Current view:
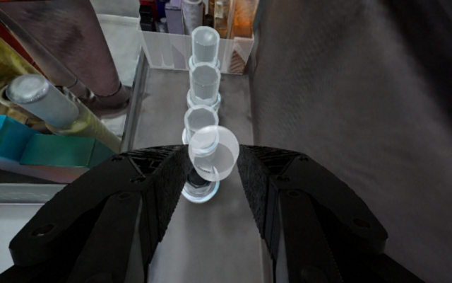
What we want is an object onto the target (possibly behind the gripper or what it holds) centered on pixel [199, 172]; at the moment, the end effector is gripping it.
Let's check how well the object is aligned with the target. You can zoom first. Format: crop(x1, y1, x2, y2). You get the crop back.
crop(160, 120, 270, 230)
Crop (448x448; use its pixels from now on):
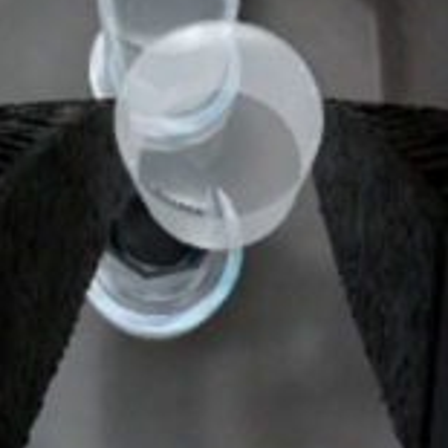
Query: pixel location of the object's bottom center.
(220, 167)
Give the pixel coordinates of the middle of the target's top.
(160, 213)
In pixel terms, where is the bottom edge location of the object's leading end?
(218, 249)
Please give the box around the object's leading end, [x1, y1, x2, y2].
[138, 90, 301, 249]
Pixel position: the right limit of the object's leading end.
(301, 168)
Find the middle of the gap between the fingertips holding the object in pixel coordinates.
(220, 127)
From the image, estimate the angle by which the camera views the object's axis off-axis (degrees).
13.7 degrees
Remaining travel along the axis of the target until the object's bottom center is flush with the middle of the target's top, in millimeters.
Can't tell exactly from nearly end-on: probably 0 to 13 mm. A side view would settle it.
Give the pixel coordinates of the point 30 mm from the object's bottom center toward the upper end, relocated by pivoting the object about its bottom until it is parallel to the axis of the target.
(236, 115)
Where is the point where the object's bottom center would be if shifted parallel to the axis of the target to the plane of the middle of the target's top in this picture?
(216, 180)
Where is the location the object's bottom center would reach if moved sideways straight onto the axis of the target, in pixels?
(161, 202)
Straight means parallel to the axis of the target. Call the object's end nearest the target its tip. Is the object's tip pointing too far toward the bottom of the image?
No
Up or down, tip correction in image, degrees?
Down 1.7°
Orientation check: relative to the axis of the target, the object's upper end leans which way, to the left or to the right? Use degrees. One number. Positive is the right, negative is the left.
-4.8
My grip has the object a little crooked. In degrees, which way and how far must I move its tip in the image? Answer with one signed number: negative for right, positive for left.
4.8°
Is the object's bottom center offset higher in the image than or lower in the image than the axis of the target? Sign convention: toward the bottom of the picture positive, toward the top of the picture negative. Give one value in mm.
-7
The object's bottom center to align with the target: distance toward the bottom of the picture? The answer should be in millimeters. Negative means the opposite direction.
7
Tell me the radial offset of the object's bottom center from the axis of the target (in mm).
13 mm
